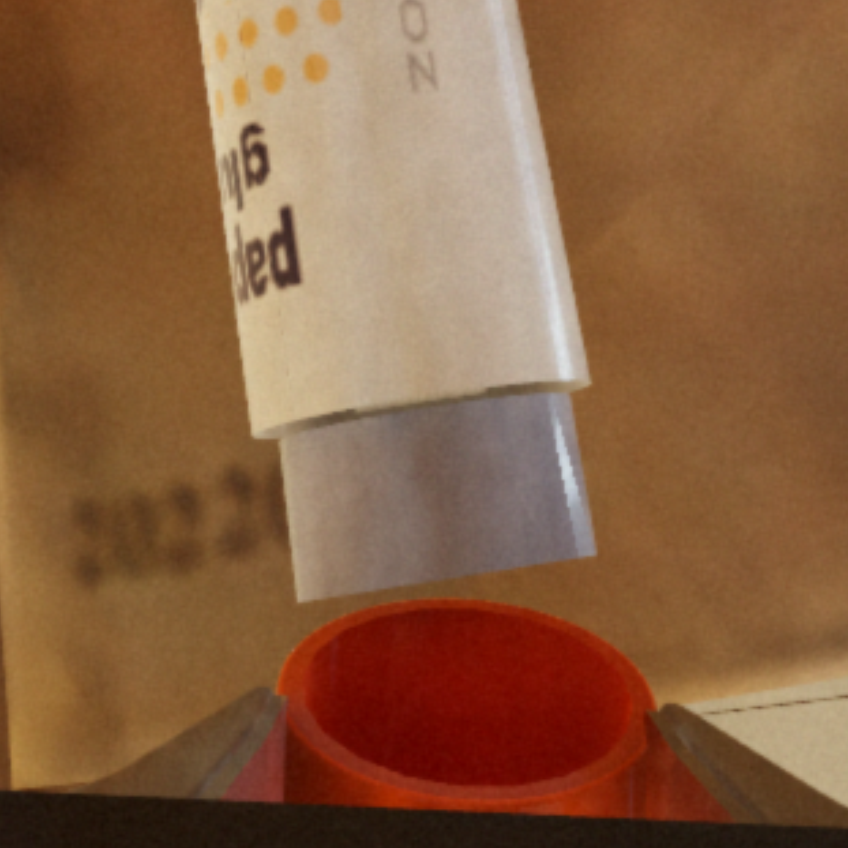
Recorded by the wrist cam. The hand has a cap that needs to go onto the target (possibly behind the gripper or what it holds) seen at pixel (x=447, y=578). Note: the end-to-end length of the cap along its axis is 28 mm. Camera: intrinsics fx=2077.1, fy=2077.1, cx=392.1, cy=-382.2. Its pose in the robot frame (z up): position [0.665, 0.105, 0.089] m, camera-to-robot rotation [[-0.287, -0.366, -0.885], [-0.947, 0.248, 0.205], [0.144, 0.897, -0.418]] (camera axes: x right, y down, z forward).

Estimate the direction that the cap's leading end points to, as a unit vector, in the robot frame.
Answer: [0.37, -0.30, -0.88]

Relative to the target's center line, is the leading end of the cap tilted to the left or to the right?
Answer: right

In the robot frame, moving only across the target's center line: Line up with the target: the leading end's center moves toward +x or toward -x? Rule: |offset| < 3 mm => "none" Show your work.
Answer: Move to the right ≈ -0.2 mm, along [-0.27, -0.96, 0.00]
Move further from the camera ≈ 0.3 mm, along [-0.96, 0.27, 0.00]
x: -0.2 × -0.27 + 0.3 × -0.96 = -0.2 mm
So: none

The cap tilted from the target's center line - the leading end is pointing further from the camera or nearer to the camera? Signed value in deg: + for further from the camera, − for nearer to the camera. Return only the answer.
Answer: -27

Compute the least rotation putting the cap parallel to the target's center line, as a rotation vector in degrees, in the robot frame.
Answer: [18, 22, 0]
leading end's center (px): (467, 690)
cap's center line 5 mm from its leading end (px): (463, 760)
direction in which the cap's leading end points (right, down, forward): [0.05, -1.00, -0.02]
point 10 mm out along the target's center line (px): (470, 734)
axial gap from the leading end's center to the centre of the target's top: 7.3 mm
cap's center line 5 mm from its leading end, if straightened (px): (478, 770)
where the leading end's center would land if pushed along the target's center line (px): (451, 578)
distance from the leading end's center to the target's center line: 0.3 mm
